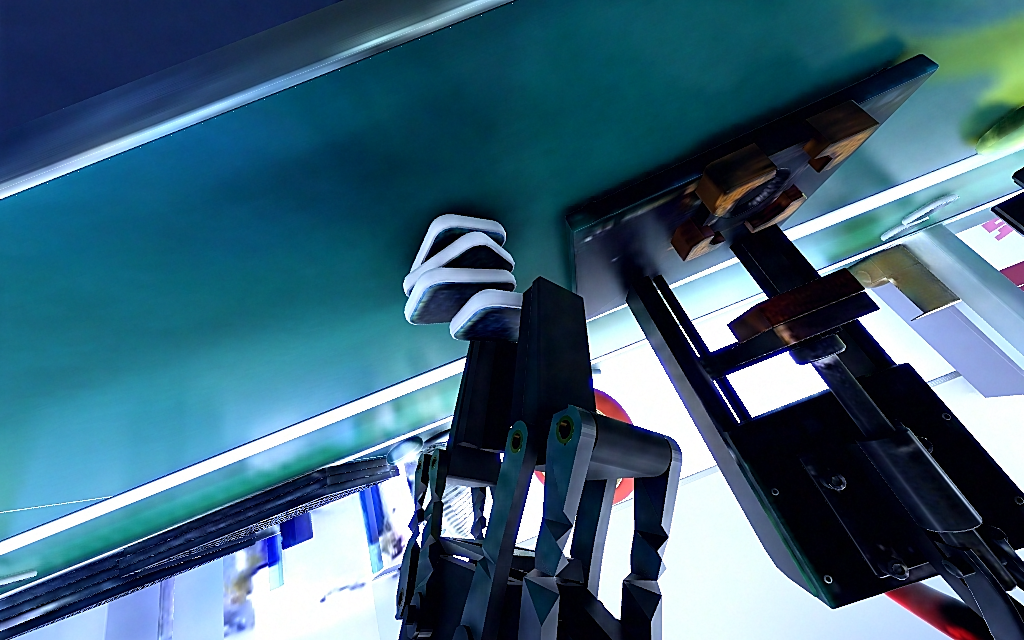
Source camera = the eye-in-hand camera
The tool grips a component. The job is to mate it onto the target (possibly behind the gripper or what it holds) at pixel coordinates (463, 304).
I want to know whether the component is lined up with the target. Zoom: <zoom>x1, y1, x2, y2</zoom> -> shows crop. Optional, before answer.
<zoom>380, 130, 710, 460</zoom>
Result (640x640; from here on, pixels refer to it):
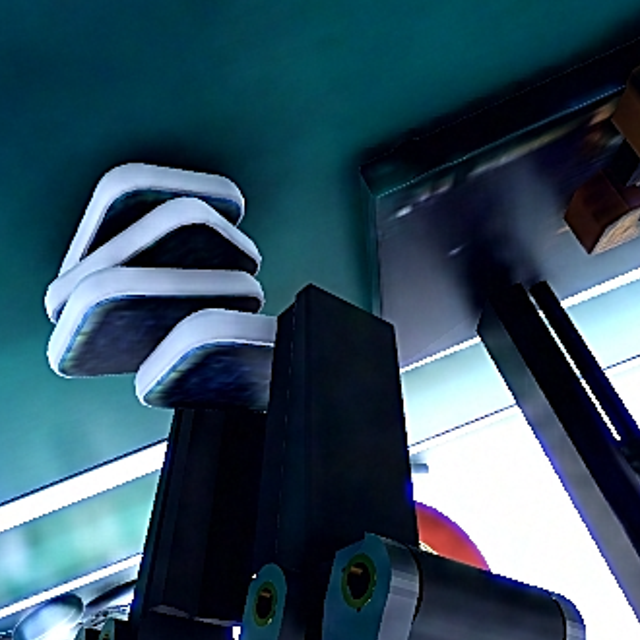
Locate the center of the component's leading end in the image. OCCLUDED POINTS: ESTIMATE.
x=245, y=343
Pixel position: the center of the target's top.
x=162, y=338
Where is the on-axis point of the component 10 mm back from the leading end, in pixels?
x=252, y=381
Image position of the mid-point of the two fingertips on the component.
x=272, y=370
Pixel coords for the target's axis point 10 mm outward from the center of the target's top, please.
x=174, y=374
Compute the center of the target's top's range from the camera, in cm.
14.9 cm
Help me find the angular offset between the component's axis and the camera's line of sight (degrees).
64.5°
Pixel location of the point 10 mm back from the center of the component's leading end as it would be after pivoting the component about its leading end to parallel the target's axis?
x=259, y=379
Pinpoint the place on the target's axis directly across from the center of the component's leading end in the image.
x=172, y=368
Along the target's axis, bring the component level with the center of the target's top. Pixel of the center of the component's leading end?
x=233, y=313
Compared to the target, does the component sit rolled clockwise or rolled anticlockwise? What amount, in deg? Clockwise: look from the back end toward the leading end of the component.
clockwise, 0.5°
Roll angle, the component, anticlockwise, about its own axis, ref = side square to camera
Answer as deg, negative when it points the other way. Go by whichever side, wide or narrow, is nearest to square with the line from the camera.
-35.3
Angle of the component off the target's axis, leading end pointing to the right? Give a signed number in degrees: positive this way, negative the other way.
10.0
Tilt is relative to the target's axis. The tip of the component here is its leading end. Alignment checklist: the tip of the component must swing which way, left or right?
left
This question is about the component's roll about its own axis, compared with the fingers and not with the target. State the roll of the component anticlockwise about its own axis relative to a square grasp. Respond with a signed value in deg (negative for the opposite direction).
0.5
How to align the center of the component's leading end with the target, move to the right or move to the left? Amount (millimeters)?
left, 18 mm
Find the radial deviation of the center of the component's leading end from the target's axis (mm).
18 mm
